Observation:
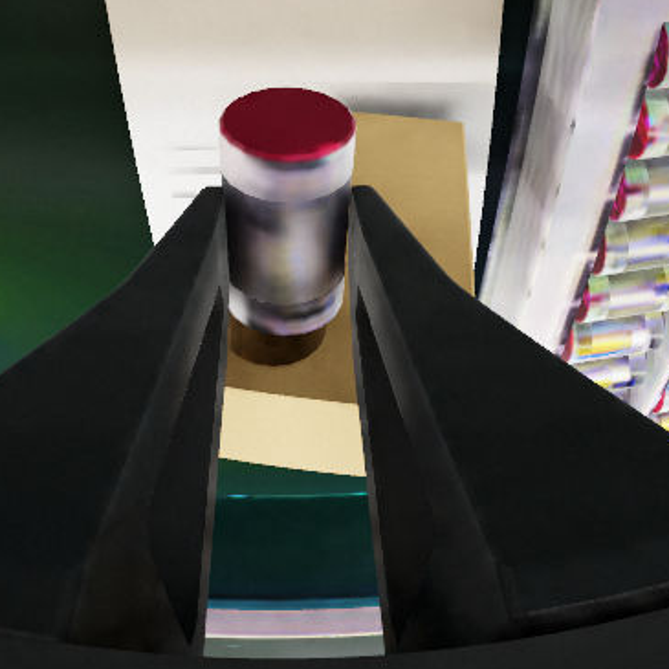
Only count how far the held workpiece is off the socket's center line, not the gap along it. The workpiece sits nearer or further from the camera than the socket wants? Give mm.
Nearer, 7.5 mm.
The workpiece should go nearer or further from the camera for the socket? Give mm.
Further, 7.5 mm.
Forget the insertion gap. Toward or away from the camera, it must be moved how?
Away from the camera
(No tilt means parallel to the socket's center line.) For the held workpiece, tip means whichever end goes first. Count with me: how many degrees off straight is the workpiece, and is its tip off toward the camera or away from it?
5 degrees, toward the camera.
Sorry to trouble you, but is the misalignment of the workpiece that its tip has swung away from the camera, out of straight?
No
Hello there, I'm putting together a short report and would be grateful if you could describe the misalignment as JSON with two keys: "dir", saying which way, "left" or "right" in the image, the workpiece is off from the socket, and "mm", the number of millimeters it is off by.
{"dir": "right", "mm": 1.7}
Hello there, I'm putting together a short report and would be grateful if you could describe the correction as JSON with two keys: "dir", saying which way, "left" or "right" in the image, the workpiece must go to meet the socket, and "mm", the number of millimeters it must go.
{"dir": "left", "mm": 1.7}
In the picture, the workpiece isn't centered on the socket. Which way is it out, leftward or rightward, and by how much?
Rightward, 1.7 mm
